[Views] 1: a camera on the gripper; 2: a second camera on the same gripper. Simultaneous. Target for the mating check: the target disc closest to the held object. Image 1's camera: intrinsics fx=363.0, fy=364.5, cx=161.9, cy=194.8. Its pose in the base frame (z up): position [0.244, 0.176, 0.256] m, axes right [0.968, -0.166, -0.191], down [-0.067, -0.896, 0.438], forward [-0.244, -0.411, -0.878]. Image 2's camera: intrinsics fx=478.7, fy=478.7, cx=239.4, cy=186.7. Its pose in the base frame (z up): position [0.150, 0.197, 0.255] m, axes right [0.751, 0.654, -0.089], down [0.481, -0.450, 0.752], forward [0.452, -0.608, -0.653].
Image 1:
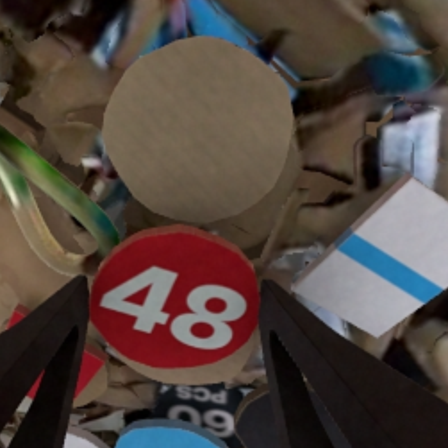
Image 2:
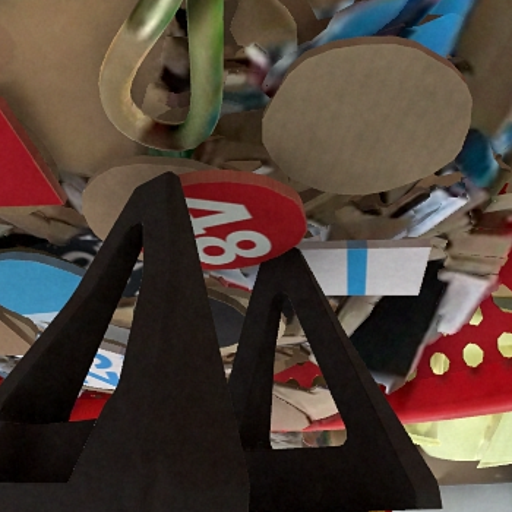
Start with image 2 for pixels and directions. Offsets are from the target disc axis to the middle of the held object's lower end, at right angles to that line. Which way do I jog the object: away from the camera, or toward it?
away
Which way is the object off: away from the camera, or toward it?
toward
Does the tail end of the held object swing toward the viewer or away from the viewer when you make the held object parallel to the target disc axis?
Toward
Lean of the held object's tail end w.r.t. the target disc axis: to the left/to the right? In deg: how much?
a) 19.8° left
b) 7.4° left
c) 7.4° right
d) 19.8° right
c
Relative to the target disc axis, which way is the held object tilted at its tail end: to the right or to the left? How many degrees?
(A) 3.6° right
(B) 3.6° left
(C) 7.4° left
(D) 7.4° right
D
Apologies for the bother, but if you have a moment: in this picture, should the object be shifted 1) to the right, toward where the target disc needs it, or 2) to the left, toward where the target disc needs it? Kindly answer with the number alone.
2
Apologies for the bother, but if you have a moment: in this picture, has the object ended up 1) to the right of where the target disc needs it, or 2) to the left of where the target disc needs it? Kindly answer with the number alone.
1
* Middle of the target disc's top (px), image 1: (175, 330)
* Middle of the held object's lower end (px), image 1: (173, 299)
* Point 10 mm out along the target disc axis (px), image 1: (170, 352)
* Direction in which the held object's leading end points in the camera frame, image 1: [0.03, -0.44, 0.90]
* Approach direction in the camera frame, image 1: [0.19, -0.44, 0.88]
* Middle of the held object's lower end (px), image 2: (215, 220)
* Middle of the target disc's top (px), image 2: (170, 223)
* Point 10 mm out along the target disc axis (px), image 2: (164, 247)
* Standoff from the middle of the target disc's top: 7.9 mm
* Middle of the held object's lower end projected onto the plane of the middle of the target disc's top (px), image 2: (218, 201)
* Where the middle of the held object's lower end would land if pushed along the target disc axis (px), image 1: (176, 283)
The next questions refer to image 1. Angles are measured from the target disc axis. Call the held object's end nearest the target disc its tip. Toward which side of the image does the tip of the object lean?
Left
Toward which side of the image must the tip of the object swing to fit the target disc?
Right
